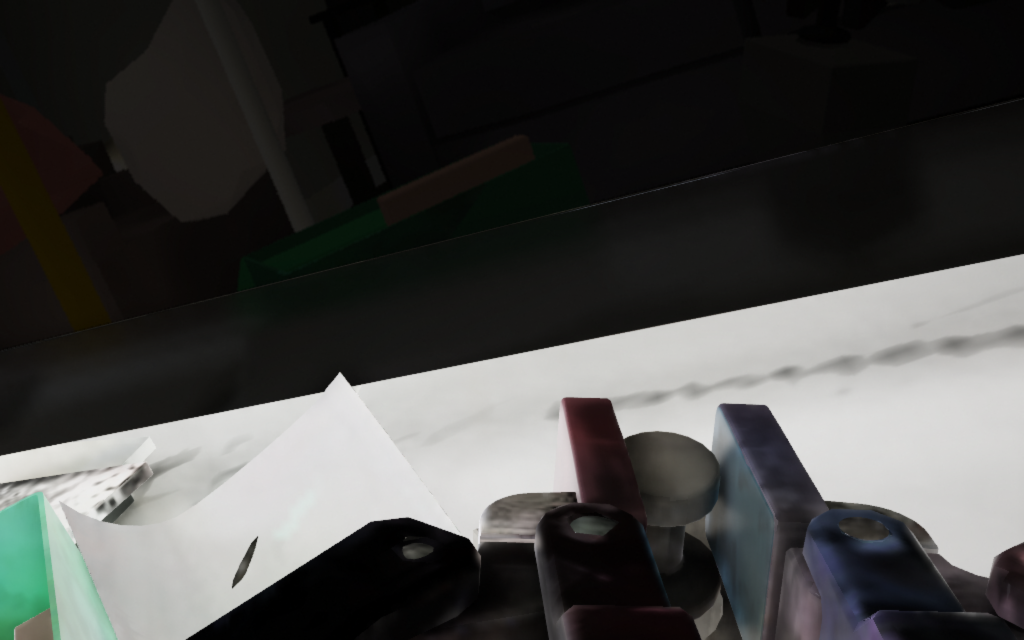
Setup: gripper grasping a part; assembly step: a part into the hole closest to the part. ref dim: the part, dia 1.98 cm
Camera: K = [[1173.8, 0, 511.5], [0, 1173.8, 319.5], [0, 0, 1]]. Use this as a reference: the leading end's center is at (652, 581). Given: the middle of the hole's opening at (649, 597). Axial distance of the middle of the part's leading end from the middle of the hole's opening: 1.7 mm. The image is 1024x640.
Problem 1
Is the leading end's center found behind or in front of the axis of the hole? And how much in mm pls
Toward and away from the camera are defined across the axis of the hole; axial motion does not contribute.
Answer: behind, 1.7 mm
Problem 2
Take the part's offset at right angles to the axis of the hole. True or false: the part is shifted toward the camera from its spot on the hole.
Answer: False
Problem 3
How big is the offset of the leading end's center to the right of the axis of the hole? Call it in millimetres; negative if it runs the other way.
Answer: 0.2
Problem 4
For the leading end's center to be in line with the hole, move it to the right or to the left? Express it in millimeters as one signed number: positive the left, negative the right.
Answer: 0.2
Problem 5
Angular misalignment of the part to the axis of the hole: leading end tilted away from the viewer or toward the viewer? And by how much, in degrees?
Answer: toward, 1°
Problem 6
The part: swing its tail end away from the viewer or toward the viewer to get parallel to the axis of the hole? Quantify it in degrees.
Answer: toward, 1°
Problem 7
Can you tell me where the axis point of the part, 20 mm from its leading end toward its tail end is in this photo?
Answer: (662, 473)
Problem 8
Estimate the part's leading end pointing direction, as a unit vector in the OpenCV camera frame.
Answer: [-0.01, 0.86, 0.50]
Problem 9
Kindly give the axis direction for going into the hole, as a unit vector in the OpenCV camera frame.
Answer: [-0.01, 0.86, 0.51]
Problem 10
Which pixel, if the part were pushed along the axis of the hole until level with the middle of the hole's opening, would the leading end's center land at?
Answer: (651, 589)
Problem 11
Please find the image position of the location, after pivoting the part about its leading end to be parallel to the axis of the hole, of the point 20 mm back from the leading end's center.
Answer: (662, 475)
